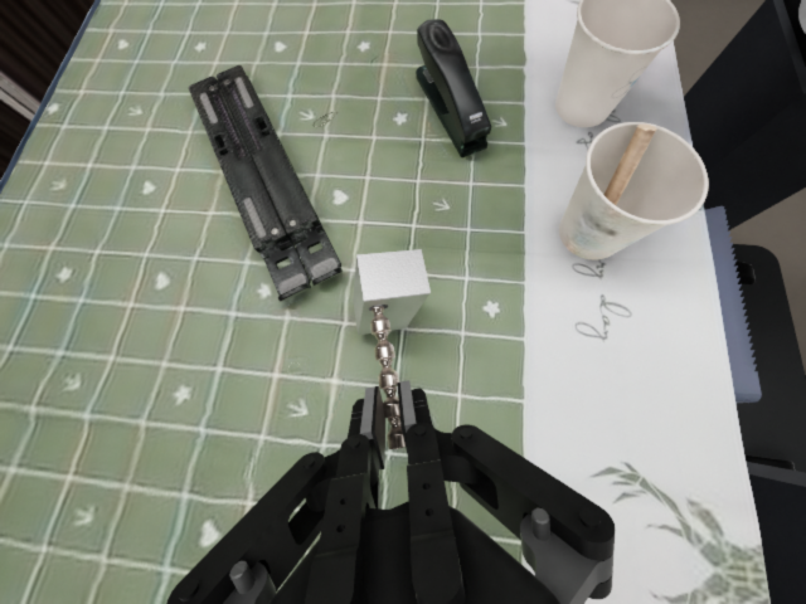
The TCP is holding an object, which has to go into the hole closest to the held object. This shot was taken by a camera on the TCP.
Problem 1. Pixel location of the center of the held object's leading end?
[377, 308]
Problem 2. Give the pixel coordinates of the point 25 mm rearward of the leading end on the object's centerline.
[383, 348]
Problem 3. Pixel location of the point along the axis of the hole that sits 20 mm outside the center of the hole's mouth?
[383, 339]
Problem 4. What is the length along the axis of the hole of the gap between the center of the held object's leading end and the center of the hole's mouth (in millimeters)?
1.4
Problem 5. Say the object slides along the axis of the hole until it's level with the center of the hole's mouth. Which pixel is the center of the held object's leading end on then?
[377, 305]
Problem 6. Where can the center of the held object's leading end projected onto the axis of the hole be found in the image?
[378, 309]
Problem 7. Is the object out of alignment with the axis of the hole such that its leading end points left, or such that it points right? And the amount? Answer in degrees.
0°
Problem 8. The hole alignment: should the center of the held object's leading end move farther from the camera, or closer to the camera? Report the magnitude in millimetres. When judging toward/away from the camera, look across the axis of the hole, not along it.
Hard to tell from this view: probably between 4.0 mm closer and 8.0 mm farther. A closer look or another angle would help.
